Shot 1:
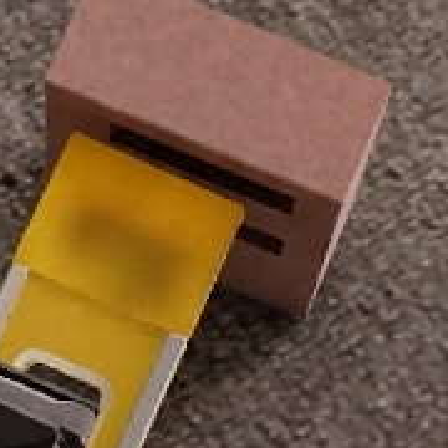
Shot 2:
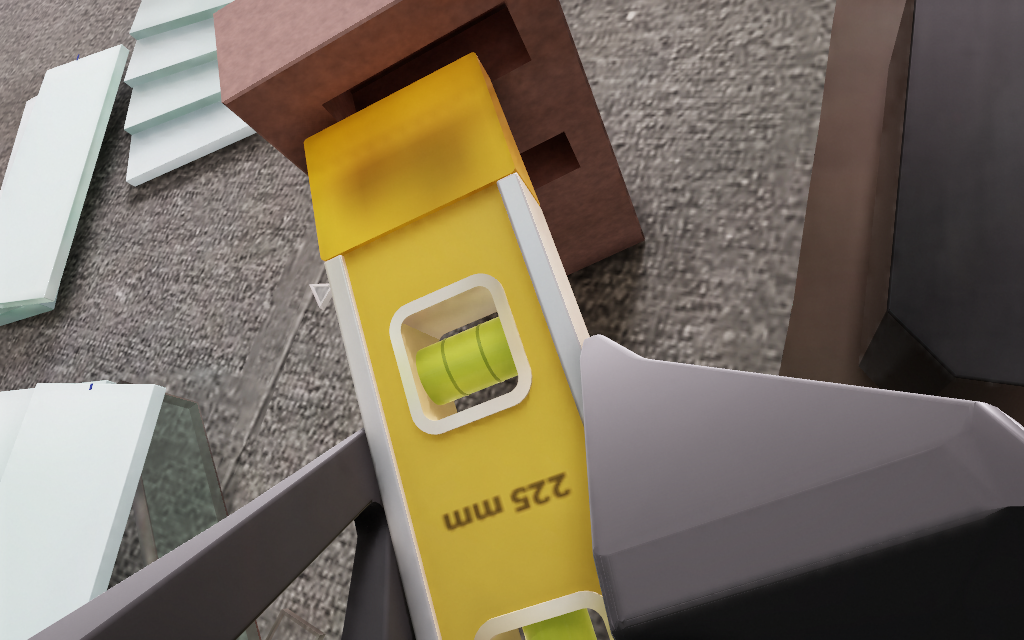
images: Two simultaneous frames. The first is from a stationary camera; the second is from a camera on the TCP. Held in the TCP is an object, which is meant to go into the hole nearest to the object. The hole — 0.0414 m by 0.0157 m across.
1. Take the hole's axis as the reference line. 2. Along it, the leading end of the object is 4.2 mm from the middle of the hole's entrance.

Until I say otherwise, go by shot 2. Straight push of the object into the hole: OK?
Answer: No. Swing the object's rear end 9° closer to the camera, pivoting on its leading end. Shift the object 0.0080 m right. Then slide it straight in.

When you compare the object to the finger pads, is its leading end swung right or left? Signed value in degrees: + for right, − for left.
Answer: 0
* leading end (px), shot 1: (160, 170)
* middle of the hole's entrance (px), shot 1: (201, 169)
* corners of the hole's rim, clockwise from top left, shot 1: (110, 121), (295, 198), (291, 215), (109, 140)
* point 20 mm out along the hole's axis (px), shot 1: (164, 255)
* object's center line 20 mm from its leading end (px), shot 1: (120, 258)
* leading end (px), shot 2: (395, 107)
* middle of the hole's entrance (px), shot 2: (428, 82)
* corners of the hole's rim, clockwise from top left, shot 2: (321, 104), (504, 1), (531, 60), (365, 150)
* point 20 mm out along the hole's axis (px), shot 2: (451, 153)
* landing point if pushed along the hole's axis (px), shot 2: (391, 92)
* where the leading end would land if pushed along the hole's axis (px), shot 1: (167, 152)

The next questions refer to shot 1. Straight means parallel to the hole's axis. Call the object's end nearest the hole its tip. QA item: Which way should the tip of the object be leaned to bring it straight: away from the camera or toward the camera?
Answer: The tip should be leaned 9° away from the camera.

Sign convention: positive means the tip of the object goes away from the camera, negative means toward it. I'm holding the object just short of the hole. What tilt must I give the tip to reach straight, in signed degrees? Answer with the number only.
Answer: 9
